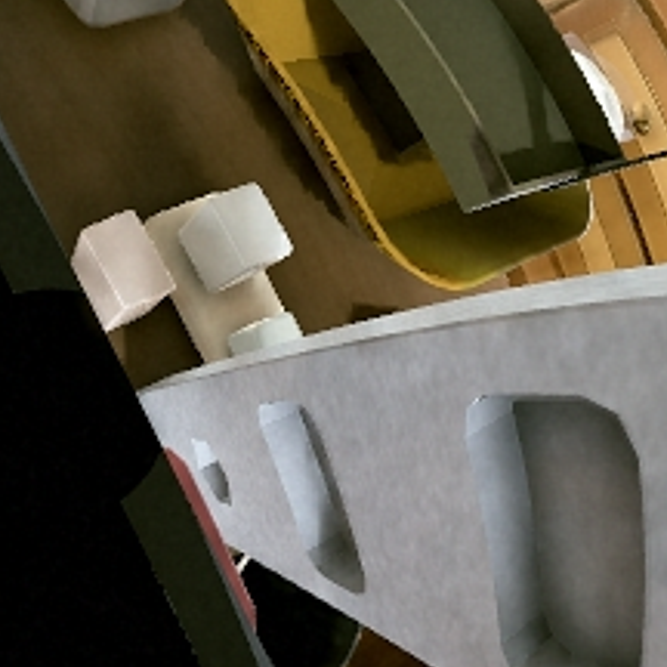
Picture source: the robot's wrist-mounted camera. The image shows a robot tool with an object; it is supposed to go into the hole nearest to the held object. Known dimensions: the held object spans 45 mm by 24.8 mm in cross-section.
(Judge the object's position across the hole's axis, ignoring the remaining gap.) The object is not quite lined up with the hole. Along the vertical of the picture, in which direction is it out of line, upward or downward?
Upward
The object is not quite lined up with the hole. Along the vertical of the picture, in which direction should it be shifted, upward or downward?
Downward
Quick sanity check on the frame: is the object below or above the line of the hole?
Above
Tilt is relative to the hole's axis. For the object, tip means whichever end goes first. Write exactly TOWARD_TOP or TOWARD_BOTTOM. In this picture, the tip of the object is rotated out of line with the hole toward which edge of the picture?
TOWARD_TOP
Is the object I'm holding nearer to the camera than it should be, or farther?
It's nearer than it should be.
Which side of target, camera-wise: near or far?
Near.
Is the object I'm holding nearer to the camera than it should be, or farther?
It's nearer than it should be.
